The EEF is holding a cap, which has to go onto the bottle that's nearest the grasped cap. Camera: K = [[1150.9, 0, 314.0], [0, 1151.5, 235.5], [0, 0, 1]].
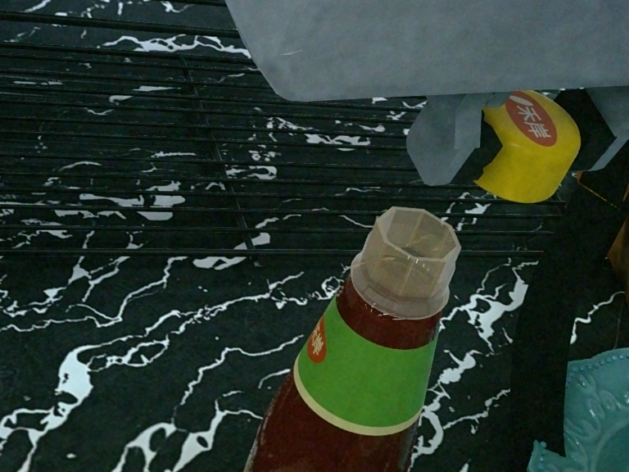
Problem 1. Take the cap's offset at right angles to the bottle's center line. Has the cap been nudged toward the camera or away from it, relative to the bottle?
Away from it
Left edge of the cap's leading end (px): (454, 140)
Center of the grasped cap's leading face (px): (505, 164)

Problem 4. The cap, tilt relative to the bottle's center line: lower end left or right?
Left
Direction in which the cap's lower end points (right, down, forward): [-0.29, 0.69, 0.66]
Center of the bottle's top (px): (418, 233)
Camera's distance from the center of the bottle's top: 33.2 cm
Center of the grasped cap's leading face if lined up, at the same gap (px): (450, 155)
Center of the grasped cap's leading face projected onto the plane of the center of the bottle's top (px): (471, 241)

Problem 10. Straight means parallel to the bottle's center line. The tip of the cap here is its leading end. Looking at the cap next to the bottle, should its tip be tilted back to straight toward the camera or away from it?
Its tip should be tilted back toward the camera.

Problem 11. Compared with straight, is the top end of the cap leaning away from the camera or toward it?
Toward
